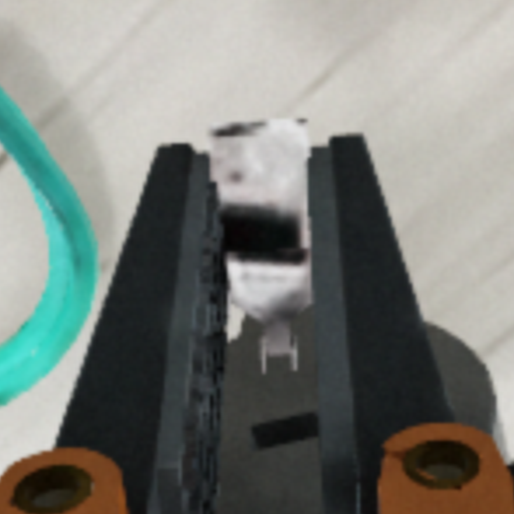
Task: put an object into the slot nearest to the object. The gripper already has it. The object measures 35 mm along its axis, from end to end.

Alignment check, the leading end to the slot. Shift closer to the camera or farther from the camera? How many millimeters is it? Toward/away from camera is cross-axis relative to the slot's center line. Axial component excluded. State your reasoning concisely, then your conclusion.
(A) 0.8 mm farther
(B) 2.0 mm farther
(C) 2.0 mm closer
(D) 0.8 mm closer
Leading end at [279, 362], slot at [296, 428]
Gap along the axis ≈ 9.8 mm
Pushed straight in, it lands at [297, 418]
Its miss has a component of 8.7 px farther from the camera
Scale that way ≈ 4.42 px/mm
Offset = 8.7 / 4.42 = 2.0 mm
=> C
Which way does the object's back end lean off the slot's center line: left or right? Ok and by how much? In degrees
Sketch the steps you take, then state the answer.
Leading end at [279, 362]
30 mm back along its center line: [261, 164]
If it were straight, that would be at [217, 171]
The difference has a component of 43.6 px right
At about 8.13 px/mm, that's 43.6 / 8.13 = 5.4 mm
Its back end leans asin(5.4 / 30) = 10° that way, so its leading end points left
=> right, 10 degrees
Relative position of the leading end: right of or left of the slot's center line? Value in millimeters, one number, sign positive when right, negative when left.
0.6
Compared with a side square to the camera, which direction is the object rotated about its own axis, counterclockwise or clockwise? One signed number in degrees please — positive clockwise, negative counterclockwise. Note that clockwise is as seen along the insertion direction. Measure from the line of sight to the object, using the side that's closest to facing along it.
3
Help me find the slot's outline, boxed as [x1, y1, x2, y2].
[248, 404, 344, 452]
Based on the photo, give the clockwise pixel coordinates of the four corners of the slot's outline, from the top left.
[249, 425], [342, 404], [344, 430], [248, 452]
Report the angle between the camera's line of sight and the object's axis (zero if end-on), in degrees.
54 degrees
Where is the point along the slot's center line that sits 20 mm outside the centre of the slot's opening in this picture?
[257, 310]
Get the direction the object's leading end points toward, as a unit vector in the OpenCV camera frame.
[0.04, 0.87, 0.49]
